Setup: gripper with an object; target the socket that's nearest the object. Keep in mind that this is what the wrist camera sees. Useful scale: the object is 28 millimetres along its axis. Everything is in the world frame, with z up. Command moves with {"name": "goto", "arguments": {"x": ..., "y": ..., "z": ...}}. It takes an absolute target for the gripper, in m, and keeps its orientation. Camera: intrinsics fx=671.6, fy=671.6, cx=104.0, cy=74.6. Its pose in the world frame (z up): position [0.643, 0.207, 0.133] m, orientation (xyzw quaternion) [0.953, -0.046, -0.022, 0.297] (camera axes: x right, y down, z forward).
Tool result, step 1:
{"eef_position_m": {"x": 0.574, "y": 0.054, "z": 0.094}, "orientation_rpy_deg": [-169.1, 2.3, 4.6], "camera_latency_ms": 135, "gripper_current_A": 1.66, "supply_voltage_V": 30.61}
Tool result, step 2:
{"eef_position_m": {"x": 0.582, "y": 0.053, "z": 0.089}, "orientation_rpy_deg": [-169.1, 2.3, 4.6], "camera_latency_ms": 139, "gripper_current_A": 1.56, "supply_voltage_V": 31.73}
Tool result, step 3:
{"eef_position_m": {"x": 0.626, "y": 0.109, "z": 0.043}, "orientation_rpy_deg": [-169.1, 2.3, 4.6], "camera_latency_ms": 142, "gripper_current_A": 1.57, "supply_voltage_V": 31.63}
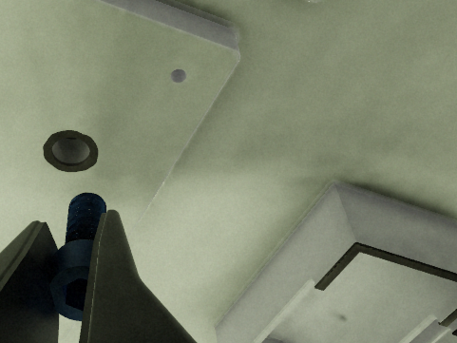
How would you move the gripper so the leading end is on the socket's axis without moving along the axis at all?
{"name": "goto", "arguments": {"x": 0.622, "y": 0.115, "z": 0.043}}
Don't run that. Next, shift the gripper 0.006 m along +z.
{"name": "goto", "arguments": {"x": 0.626, "y": 0.109, "z": 0.049}}
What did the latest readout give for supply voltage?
31.63 V
